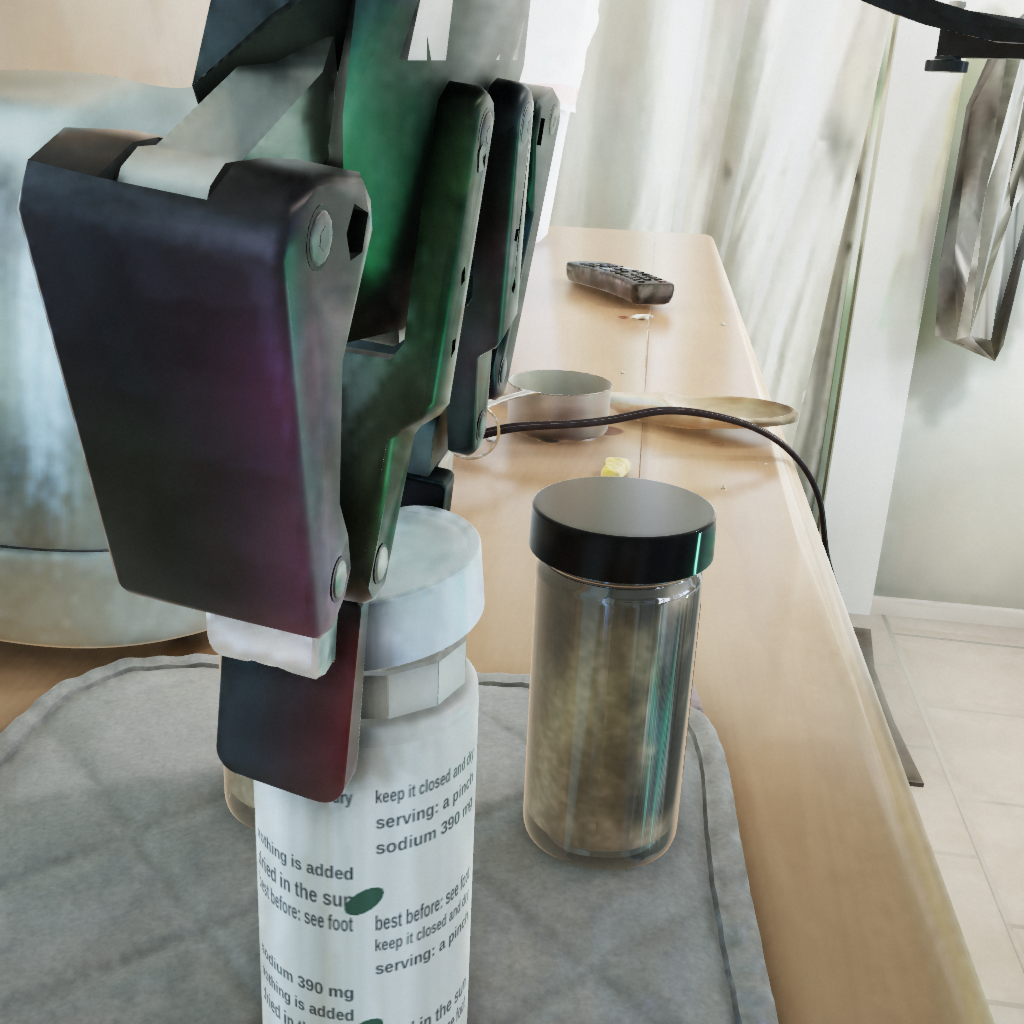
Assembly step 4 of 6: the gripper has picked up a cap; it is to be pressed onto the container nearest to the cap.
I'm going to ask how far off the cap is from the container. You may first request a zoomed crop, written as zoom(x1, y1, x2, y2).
zoom(120, 440, 520, 840)
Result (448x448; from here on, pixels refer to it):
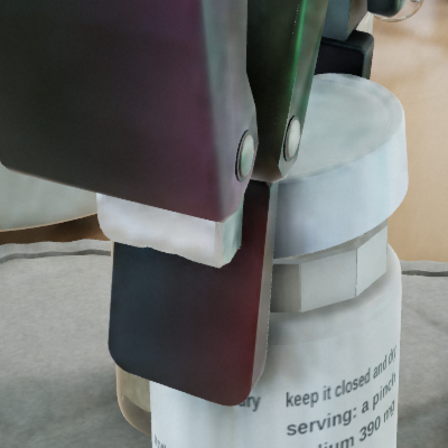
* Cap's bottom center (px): (272, 191)
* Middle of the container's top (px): (275, 209)
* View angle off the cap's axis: 63°

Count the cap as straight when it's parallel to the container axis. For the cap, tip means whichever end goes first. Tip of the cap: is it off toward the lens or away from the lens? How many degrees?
Away from the lens, 2°

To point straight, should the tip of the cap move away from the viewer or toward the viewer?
toward
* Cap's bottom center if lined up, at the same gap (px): (275, 181)
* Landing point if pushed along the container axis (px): (272, 220)
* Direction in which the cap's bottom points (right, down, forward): [0.04, 0.92, 0.39]
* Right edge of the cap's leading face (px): (408, 178)
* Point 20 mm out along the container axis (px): (275, 90)

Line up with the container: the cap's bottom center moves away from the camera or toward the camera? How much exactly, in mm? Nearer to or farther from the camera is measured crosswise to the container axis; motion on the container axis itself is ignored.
4 mm away

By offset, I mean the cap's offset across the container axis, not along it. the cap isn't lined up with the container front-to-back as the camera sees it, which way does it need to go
back, away from the camera
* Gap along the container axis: 5 mm

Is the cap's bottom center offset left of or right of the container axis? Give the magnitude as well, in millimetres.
0 mm
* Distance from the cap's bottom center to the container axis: 4 mm
